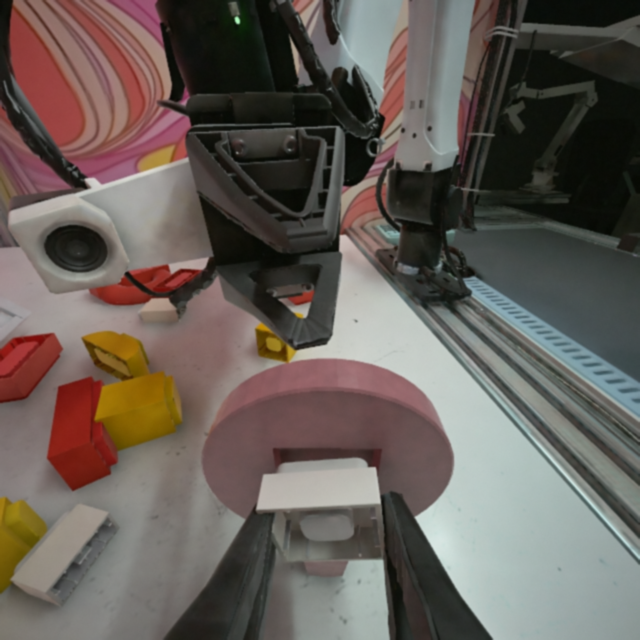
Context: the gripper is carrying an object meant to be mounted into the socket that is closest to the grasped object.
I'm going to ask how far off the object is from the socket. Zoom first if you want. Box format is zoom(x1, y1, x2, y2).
zoom(190, 360, 410, 580)
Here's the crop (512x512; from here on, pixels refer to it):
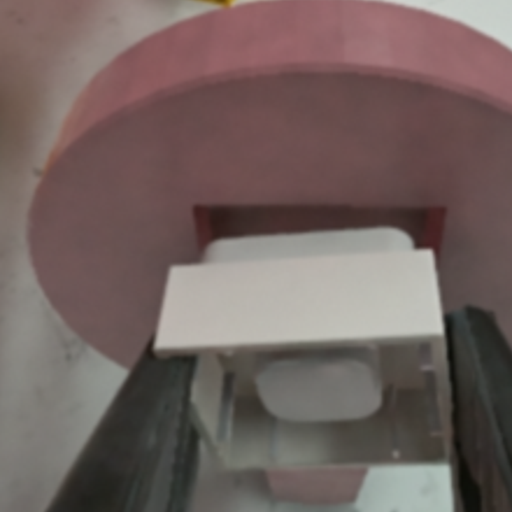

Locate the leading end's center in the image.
[319, 290]

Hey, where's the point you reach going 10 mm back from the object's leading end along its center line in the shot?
[318, 371]

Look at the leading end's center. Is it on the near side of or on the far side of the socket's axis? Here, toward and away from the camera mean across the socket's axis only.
near side

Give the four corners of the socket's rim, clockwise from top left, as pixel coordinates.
[192, 205], [447, 206], [424, 341], [211, 340]

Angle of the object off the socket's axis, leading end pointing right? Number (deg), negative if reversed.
1

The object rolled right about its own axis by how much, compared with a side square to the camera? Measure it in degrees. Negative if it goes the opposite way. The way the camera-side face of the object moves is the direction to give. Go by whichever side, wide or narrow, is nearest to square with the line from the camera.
-9

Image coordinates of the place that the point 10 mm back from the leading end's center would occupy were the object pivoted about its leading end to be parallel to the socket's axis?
[320, 371]

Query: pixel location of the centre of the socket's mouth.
[318, 279]

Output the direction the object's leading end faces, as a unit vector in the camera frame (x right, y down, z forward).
[0.03, -0.52, 0.85]

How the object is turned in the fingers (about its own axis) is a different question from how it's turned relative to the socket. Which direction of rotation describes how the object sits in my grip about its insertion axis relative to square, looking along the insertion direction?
Counterclockwise

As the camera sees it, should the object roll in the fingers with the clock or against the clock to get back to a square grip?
with the clock

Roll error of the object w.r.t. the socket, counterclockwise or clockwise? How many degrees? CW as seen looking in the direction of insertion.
counterclockwise, 9°

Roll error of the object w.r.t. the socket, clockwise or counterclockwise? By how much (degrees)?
counterclockwise, 9°

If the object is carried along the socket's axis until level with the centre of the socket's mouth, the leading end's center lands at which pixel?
[319, 272]

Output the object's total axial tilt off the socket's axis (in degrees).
1°

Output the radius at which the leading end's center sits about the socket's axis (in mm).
1.6 mm
